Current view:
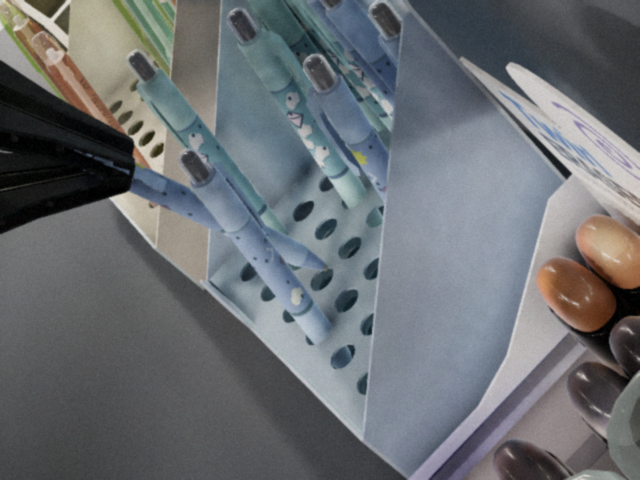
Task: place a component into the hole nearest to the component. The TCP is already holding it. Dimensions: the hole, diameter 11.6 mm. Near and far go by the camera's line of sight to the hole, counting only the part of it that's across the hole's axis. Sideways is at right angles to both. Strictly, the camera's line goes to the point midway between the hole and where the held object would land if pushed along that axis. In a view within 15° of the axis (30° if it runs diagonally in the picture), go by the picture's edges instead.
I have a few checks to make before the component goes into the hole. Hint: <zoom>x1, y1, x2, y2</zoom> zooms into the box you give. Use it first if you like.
<zoom>280, 190, 390, 300</zoom>
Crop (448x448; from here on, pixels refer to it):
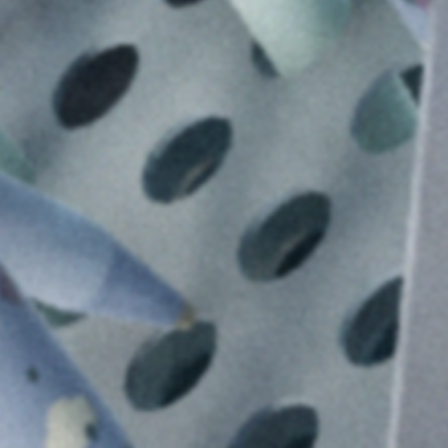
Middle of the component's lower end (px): [190, 318]
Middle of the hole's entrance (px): [170, 362]
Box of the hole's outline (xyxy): [125, 313, 217, 411]
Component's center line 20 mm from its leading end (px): [32, 244]
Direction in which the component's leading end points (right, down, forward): [0.78, 0.37, 0.51]
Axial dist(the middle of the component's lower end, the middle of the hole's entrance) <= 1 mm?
Yes
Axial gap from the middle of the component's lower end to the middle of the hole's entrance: 0.8 mm
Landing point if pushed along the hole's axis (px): [195, 323]
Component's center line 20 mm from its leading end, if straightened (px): [64, 204]
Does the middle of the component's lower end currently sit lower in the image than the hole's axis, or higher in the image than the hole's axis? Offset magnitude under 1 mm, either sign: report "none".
Higher
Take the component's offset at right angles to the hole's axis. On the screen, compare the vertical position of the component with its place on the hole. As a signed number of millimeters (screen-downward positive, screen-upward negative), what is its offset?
-4.6 mm
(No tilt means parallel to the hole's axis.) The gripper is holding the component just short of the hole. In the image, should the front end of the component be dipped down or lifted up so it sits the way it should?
down
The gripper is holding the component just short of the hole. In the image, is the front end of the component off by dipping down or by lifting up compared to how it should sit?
up
